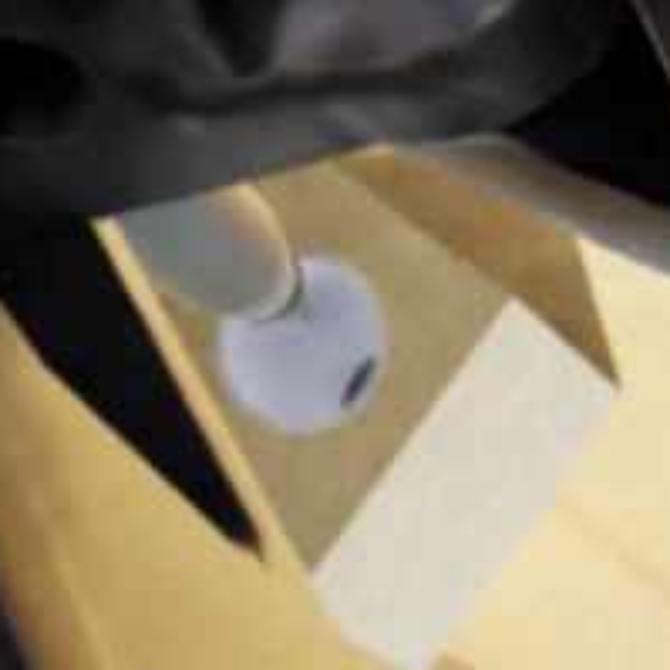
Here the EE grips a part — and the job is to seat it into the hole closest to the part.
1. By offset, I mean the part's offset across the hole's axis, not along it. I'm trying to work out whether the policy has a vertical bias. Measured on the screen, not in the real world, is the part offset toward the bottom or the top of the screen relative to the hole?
Bottom

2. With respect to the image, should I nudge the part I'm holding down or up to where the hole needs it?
up

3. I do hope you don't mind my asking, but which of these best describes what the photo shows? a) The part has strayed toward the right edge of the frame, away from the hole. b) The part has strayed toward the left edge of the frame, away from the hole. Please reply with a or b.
a
